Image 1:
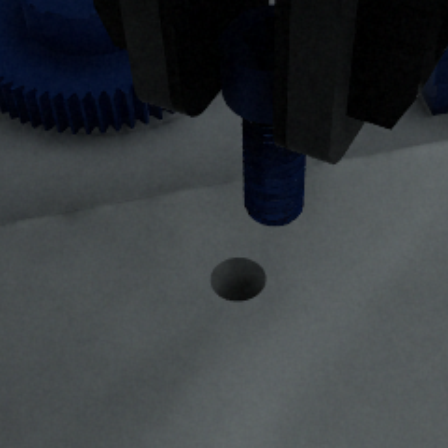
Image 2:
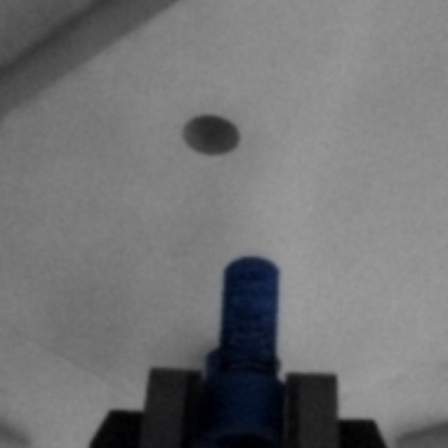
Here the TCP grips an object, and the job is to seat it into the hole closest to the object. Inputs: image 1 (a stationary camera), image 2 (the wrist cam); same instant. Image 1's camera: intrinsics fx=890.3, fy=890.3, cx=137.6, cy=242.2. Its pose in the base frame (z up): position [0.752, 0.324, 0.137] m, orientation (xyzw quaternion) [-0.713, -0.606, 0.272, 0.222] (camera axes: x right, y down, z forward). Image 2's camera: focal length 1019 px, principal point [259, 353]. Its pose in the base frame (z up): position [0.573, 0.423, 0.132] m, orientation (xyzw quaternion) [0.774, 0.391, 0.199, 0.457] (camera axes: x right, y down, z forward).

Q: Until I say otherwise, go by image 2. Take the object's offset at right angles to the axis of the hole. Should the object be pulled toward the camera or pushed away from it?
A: pulled
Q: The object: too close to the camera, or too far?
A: Too far
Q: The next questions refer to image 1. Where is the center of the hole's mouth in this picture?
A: [237, 278]
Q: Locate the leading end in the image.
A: [273, 204]
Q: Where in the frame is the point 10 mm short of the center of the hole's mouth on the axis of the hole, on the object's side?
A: [235, 239]
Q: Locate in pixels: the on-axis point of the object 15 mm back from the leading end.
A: [272, 124]
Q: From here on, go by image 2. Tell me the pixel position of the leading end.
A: [251, 270]
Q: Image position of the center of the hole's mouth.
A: [210, 136]
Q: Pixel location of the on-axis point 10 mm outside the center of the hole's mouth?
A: [206, 185]
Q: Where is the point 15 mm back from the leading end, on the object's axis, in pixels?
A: [245, 357]
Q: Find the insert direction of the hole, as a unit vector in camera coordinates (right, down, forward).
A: [0.05, -0.86, 0.50]
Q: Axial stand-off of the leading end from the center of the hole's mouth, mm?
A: 24.0 mm
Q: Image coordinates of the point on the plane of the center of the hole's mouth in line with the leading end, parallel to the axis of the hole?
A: [259, 148]
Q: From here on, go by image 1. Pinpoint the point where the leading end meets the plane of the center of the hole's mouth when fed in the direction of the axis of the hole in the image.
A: [274, 306]
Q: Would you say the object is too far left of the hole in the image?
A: No
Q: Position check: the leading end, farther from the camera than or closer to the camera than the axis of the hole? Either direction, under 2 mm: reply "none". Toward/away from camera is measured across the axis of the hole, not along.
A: Closer
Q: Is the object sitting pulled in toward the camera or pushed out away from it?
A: Pulled in toward the camera, 5.9 mm.
